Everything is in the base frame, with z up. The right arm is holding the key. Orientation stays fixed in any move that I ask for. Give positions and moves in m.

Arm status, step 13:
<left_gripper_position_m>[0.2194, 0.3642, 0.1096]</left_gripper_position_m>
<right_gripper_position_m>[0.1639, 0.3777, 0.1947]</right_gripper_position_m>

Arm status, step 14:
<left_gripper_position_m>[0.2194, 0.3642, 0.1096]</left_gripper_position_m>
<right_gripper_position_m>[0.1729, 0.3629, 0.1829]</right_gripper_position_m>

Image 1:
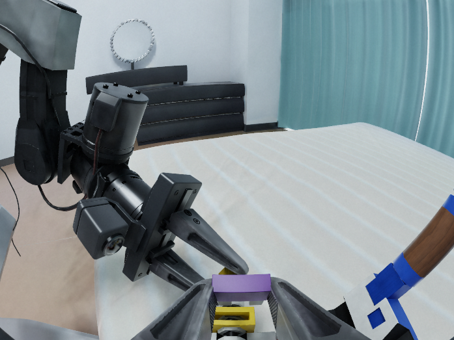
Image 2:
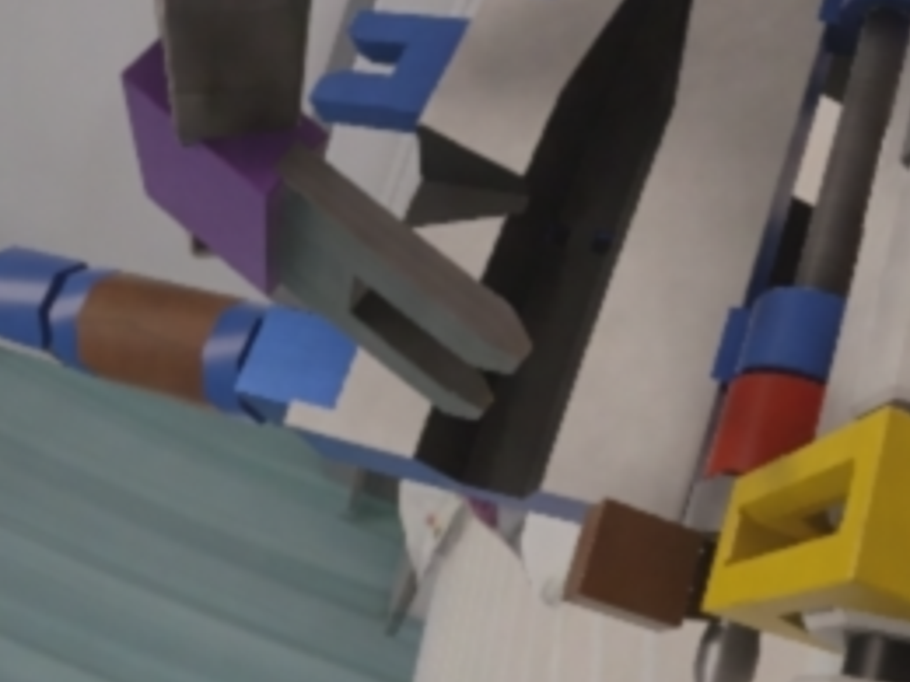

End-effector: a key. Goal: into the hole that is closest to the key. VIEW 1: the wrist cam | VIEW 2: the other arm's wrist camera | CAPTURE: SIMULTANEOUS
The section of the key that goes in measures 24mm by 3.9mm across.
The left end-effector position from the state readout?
[0.2194, 0.3642, 0.1096]
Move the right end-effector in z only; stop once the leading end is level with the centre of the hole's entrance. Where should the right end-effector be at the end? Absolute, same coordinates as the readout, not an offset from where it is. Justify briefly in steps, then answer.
Now at [0.1729, 0.3629, 0.1829]
Move by [0.0000, 0.0000, -0.0275]
x: 0.1729 + 0.0000 = 0.1729
y: 0.3629 + 0.0000 = 0.3629
z: 0.1829 - 0.0275 = 0.1554
Final answer: [0.1729, 0.3629, 0.1554]
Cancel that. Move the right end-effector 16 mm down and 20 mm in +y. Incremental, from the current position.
[0.0000, 0.0200, -0.0160]
